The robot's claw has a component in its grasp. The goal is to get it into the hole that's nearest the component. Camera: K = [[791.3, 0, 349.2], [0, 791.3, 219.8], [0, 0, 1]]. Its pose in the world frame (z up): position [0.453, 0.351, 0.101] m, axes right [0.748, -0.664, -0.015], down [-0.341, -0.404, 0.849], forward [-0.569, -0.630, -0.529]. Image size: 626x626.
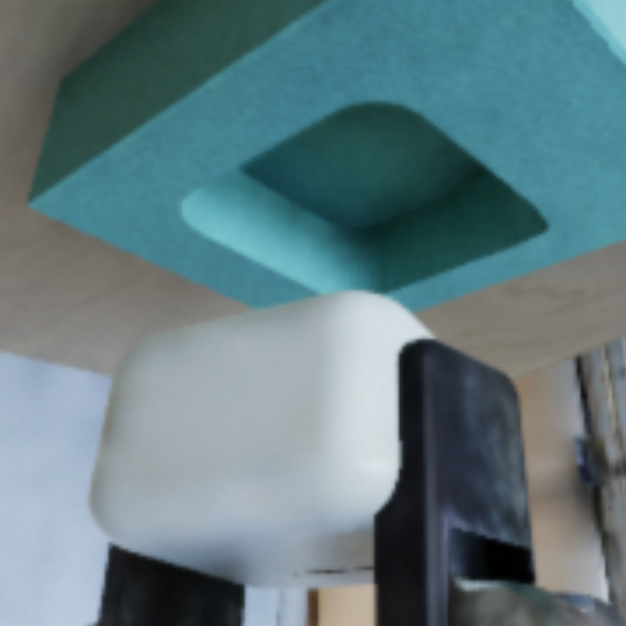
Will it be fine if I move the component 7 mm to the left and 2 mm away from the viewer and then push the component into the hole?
Not yet. That move goes the wrong way. Turn the component 13° anticlockwise, as seen from its rear end. Shift the component 7 mm to the right and 2 mm away from the viewer. Then guide it straight in.
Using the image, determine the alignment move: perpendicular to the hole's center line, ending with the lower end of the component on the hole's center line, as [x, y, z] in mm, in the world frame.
[3.5, -6.4, 0.0]
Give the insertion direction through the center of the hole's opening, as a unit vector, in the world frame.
[0.00, 0.00, -1.00]
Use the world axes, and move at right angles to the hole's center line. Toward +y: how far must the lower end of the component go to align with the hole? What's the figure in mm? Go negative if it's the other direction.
-6
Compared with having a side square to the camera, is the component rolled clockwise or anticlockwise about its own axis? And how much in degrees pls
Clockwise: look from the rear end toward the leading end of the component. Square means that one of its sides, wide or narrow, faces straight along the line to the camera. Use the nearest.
anticlockwise, 32°
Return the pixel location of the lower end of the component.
[315, 360]
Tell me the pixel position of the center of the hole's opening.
[362, 220]
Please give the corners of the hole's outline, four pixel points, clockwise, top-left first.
[158, 211], [383, 83], [562, 228], [348, 307]
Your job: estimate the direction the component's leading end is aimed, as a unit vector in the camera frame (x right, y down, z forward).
[0.03, -0.83, 0.56]
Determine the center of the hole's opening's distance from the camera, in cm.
13.6 cm
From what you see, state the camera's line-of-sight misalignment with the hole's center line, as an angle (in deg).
58°
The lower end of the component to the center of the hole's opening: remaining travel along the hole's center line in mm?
27 mm
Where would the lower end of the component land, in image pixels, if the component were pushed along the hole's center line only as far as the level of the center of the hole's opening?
[321, 211]
